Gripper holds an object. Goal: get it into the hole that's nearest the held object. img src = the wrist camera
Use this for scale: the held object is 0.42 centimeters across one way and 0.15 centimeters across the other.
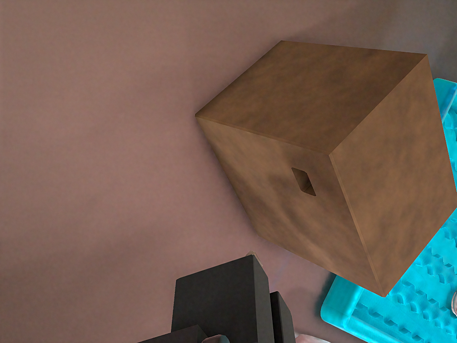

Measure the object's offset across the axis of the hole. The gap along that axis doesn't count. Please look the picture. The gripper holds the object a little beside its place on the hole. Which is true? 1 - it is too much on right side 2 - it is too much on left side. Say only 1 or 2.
1
